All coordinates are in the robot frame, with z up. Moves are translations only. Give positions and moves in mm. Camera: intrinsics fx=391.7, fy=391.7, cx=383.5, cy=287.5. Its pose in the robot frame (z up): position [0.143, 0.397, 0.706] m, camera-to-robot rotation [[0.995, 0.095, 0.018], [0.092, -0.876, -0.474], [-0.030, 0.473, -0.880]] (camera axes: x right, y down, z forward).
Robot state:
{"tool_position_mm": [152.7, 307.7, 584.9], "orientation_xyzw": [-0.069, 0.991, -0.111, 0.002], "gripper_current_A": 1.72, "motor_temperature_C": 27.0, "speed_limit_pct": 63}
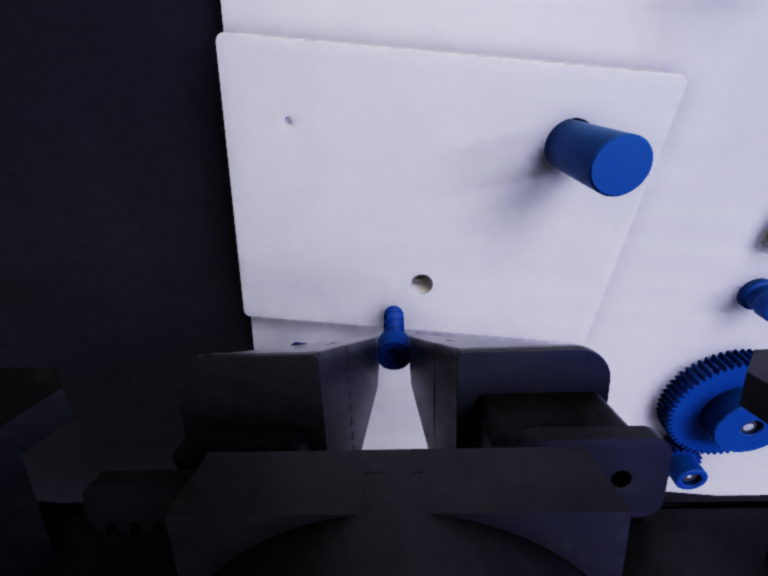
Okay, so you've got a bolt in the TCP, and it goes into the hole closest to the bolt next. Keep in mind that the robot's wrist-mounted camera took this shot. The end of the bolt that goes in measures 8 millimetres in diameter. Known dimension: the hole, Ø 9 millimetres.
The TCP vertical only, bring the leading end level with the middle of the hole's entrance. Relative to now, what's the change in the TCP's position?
[0.0, 0.0, -3.6]
